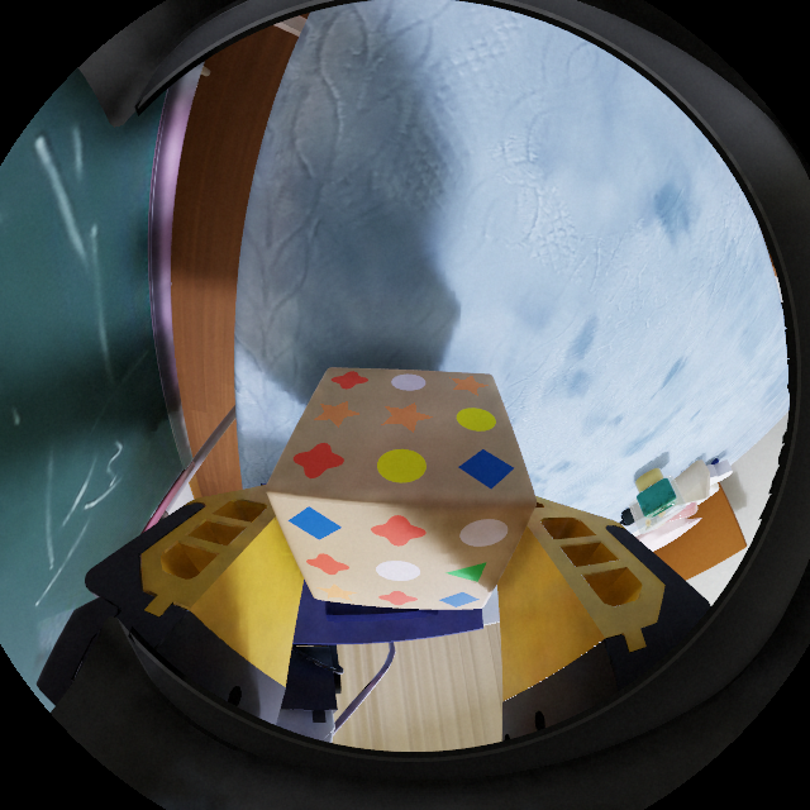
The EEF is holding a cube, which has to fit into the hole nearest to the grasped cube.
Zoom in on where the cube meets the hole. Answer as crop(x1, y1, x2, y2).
crop(240, 340, 580, 680)
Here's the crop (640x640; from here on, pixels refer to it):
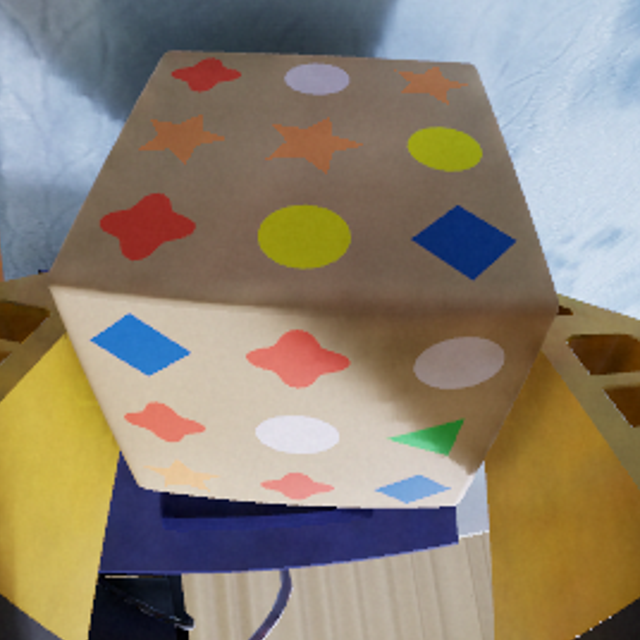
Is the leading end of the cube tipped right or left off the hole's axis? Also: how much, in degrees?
13° right
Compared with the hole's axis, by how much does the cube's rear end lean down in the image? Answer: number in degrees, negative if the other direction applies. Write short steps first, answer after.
Leading end at (305, 377)
50 mm back along its center line: (311, 178)
If it were straight, that would be at (411, 327)
The difference has a component of 159.4 px up in the image
At about 7.22 px/mm, that's 159.4 / 7.22 = 22.1 mm
Its rear end leans asin(22.1 / 50) = 26° that way, so its leading end points down in the image
So: -26
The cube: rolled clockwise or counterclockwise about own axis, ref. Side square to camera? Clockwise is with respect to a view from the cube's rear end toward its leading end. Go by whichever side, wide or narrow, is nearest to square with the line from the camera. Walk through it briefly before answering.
Across its leading end, its midline runs from (166, 366) to (446, 380)
Square to the camera, that would run from (165, 369) to (446, 377)
So it's rolled about 2° clockwise
So: clockwise
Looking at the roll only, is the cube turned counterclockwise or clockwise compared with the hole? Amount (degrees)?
10° clockwise
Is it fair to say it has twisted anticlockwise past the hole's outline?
No
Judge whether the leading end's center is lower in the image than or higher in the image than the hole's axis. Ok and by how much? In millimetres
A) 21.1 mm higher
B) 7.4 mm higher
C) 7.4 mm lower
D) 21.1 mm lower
B
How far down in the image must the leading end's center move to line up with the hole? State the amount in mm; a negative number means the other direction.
7.4
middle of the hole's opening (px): (266, 426)
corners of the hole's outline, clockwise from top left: (159, 321), (359, 324), (374, 518), (161, 531)
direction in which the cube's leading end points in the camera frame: [-0.02, 0.84, 0.54]
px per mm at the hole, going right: 3.5
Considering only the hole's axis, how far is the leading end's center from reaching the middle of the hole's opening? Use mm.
Unclear from nearly end-on: roughly 50 to 69 mm. A side view would help.
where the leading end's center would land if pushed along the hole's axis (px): (254, 400)
